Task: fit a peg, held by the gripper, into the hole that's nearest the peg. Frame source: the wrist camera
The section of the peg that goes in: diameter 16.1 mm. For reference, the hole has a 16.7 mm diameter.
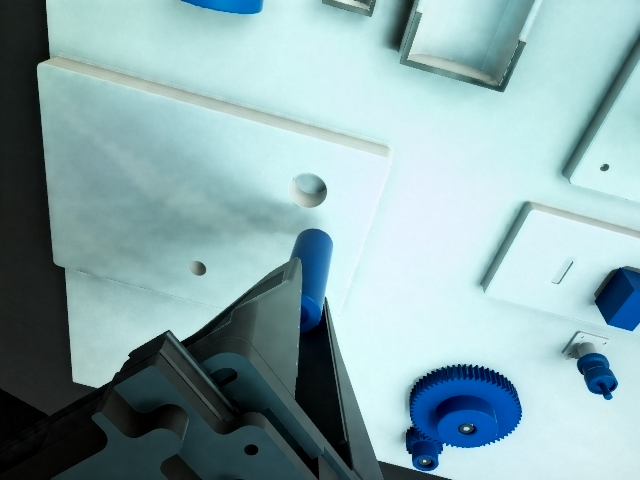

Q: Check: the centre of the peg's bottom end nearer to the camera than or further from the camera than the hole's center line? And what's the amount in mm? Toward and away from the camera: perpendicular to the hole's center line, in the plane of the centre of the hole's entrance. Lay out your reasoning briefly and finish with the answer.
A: Leading end at (314, 245), hole at (307, 190)
Gap along the axis ≈ 18.9 mm
Pushed straight in, it lands at (319, 222)
Its miss has a component of 27.0 px further from the camera
Scale that way ≈ 1.96 px/mm
Offset = 27.0 / 1.96 = 13.8 mm
Final answer: 13.8 mm further
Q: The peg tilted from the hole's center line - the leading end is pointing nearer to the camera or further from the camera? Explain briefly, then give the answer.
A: If it were straight, the peg would be seen about 34° from end-on
It's seen about 28° from end-on
Its tail end leans 34 - 28 = 6° nearer to the camera, so its leading end points further from the camera
Final answer: further
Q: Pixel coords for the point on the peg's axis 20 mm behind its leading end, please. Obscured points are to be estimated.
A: (308, 269)
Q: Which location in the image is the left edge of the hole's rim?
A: (288, 185)
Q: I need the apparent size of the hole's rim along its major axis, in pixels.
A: 39
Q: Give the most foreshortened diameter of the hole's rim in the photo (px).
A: 34
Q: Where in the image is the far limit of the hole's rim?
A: (303, 207)
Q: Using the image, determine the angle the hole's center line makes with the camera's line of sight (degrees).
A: 28
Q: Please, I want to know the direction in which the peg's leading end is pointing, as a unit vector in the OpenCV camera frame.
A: [0.11, -0.45, 0.89]
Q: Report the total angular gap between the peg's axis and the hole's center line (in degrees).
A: 6
